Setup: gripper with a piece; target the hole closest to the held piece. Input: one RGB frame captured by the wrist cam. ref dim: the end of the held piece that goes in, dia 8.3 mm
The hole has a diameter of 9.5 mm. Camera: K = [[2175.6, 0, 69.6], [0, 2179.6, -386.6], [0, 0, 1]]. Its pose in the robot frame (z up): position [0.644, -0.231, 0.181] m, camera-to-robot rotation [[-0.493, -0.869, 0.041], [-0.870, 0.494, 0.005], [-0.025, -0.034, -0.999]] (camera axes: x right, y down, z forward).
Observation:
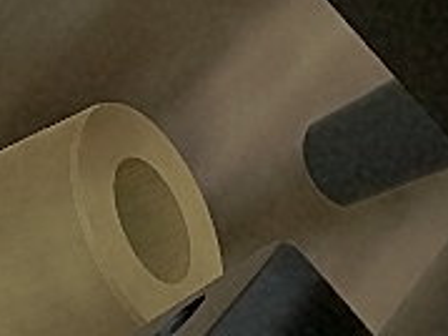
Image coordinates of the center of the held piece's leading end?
(322, 169)

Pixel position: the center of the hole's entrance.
(152, 219)

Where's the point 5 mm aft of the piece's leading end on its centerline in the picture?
(378, 142)

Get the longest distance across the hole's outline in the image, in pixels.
135 px

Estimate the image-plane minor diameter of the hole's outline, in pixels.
61 px

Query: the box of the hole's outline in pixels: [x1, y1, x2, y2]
[113, 156, 190, 284]

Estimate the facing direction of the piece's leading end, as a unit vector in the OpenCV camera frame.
[-0.76, 0.49, 0.43]

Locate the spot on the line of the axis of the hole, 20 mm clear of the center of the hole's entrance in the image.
(386, 115)

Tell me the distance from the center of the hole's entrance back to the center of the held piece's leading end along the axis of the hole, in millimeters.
11.6 mm

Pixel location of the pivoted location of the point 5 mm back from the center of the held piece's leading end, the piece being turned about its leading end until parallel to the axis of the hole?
(380, 143)

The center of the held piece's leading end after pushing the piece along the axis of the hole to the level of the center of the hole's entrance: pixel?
(191, 227)

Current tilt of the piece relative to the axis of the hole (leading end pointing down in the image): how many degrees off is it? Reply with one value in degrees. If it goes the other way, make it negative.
1

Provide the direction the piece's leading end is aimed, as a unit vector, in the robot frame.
[-0.04, 0.90, -0.43]

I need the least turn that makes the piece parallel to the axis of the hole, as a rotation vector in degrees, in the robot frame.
[3, -1, -2]

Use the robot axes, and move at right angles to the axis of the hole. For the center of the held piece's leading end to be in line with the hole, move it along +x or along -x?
+x

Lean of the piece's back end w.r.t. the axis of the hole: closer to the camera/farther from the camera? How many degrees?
closer, 3°

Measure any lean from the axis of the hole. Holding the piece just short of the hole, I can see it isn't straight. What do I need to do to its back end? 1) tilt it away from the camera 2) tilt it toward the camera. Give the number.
1

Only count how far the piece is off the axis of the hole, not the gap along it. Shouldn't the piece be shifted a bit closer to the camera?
Yes

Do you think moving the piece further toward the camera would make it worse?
No
